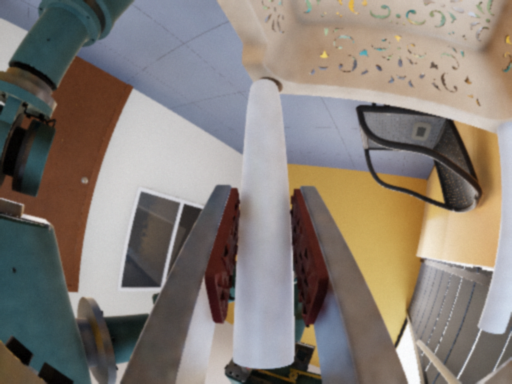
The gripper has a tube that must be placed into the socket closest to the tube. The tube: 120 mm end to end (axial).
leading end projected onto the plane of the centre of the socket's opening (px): (269, 74)
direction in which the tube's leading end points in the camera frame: [0.02, -0.87, 0.49]
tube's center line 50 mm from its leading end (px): (264, 162)
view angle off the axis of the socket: 55.2°
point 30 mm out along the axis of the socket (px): (257, 127)
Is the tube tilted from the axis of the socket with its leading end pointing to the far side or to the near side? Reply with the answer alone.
far side
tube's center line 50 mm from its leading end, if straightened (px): (238, 177)
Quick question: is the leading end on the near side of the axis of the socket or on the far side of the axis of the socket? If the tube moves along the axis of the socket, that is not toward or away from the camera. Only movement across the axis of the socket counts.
near side
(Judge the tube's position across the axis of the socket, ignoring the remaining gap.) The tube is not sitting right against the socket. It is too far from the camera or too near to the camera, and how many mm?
Too near to the camera, by 10.3 mm.
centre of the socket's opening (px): (269, 85)
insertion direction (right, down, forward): [0.26, -0.96, 0.13]
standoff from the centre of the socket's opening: 11.5 mm
